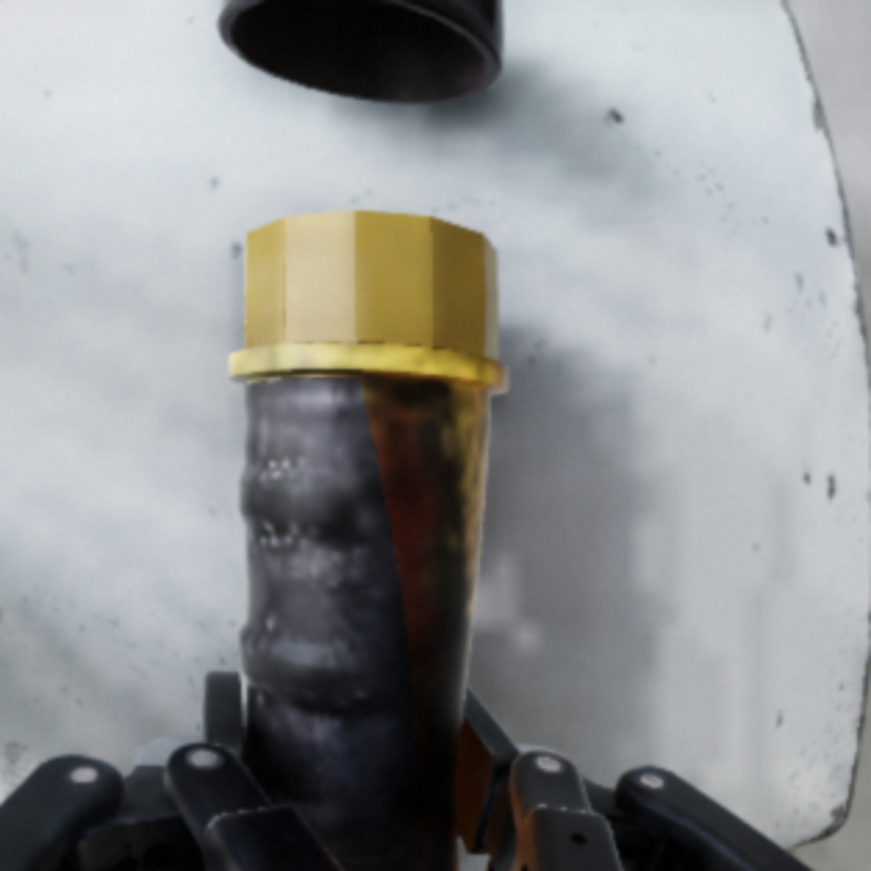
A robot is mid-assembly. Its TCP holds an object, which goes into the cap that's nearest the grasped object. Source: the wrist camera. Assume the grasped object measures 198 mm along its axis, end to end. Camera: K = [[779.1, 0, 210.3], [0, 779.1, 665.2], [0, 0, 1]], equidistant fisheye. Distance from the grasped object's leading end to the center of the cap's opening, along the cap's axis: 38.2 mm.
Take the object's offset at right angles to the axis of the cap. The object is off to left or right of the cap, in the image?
Right
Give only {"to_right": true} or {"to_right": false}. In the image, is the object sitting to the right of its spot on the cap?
{"to_right": true}
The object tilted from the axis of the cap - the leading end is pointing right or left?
Left
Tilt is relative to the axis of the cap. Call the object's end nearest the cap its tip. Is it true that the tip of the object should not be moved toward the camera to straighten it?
No
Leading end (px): (369, 246)
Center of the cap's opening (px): (358, 53)
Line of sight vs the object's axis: 75 degrees
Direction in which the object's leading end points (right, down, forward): [0.01, -0.96, -0.28]
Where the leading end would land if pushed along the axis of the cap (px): (397, 63)
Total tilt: 10 degrees
